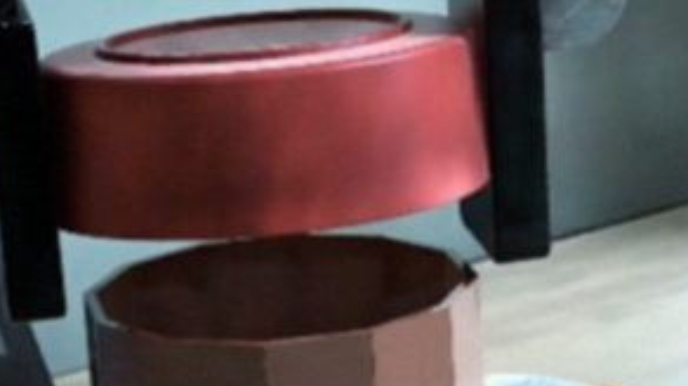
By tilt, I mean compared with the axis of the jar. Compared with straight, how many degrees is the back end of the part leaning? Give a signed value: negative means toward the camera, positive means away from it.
+5°

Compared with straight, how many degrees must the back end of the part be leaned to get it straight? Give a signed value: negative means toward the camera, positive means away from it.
-5°

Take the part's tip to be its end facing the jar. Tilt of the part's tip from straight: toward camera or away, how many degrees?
Toward, 5°

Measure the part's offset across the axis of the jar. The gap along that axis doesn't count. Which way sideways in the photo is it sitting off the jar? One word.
left

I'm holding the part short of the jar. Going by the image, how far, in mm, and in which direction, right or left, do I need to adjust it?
1 mm, right

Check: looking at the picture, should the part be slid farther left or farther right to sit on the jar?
Farther right
